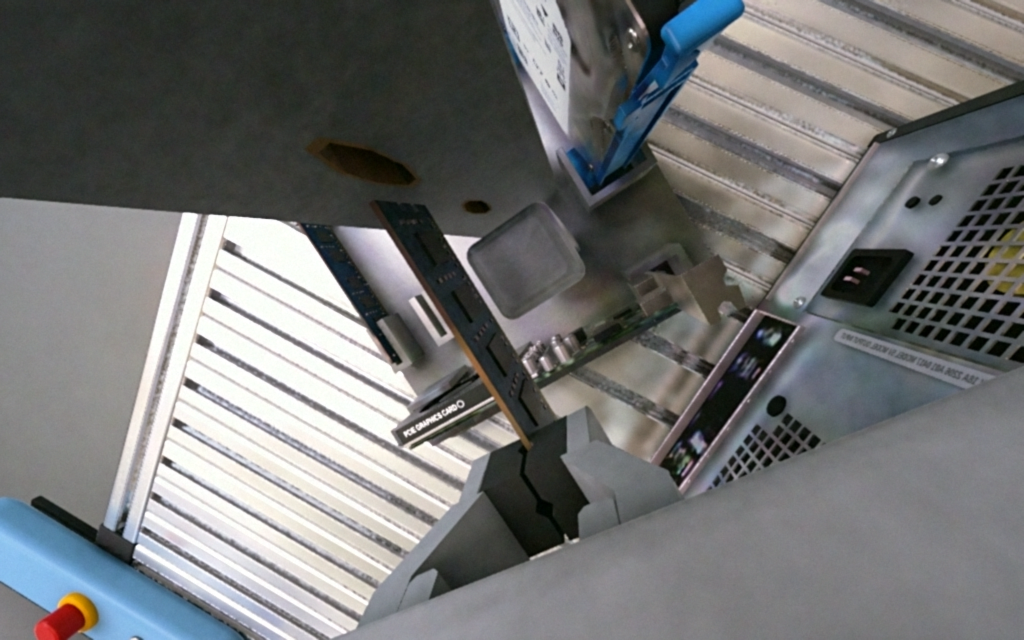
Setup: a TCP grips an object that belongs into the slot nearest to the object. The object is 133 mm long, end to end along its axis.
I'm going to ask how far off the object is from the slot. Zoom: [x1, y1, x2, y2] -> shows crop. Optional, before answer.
[220, 40, 640, 460]
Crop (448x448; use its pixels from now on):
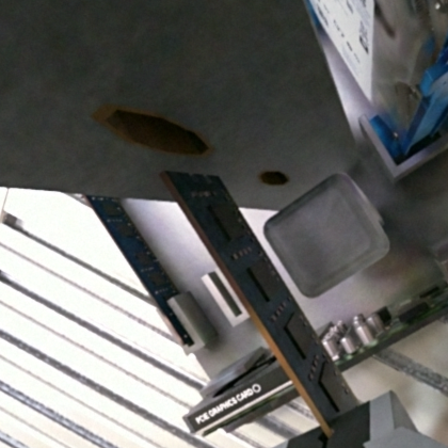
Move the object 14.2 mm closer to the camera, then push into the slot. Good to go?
No. Swing the object's back end 5° closer to the camera, pivoting on its leading end. Then make that move, and guide it straight in.
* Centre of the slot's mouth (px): (167, 137)
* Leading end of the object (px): (193, 175)
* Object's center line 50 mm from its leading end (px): (312, 364)
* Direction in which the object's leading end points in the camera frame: [-0.52, -0.84, -0.15]
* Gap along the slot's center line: 3.6 mm
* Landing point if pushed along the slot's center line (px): (184, 161)
